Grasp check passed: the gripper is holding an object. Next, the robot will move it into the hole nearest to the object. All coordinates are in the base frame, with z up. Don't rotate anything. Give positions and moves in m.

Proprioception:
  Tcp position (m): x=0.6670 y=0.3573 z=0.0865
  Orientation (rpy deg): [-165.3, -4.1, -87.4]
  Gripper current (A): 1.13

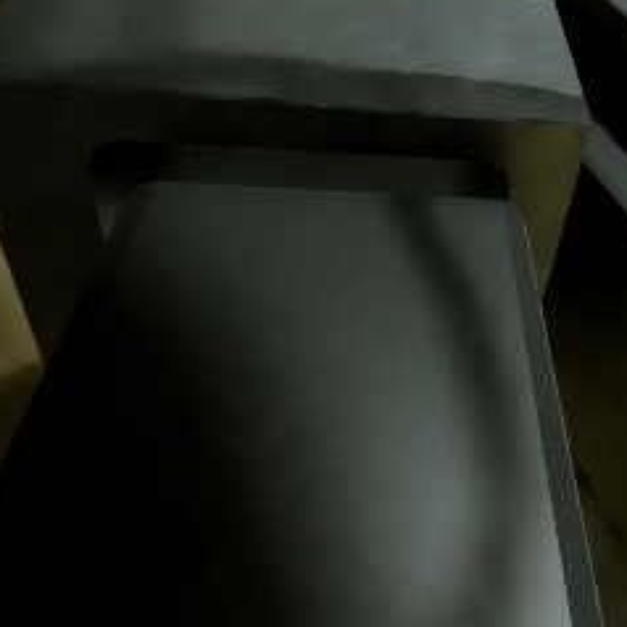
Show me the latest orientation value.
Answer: [-165.3, -4.1, -87.4]
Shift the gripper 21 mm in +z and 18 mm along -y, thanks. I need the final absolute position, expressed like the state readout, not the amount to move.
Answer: x=0.6670 y=0.3393 z=0.1075
